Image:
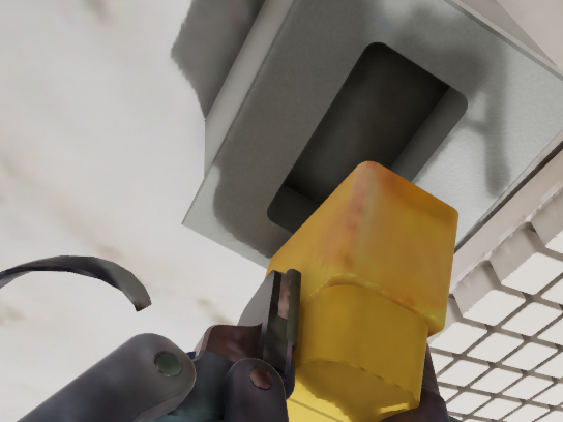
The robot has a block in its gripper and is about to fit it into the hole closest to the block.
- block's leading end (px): [353, 241]
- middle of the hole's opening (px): [358, 164]
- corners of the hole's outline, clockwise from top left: [372, 36], [474, 101], [348, 263], [262, 216]
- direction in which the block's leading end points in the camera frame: [0.25, -0.79, 0.55]
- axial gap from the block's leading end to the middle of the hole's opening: 12.7 mm
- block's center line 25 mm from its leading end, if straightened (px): [351, 287]
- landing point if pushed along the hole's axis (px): [353, 221]

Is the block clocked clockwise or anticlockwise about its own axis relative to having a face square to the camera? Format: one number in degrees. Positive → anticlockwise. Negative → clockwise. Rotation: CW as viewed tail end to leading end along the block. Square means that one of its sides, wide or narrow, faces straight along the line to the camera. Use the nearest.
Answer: -24

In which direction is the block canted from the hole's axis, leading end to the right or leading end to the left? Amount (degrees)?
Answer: 9° right

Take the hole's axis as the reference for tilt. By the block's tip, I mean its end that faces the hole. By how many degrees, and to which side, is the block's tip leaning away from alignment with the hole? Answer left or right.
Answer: 9 degrees, right

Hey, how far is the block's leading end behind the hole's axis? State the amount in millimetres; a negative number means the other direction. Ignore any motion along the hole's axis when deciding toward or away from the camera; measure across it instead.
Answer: 20.5

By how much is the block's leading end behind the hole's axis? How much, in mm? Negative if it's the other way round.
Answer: 20.5

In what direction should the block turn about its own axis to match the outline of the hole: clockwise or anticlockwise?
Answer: anticlockwise

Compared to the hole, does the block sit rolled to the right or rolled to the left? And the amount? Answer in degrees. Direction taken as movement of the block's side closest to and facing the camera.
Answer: 2° right

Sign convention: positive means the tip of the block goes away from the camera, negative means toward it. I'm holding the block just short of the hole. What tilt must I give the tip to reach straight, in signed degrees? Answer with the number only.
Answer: 20

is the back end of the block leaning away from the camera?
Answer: yes
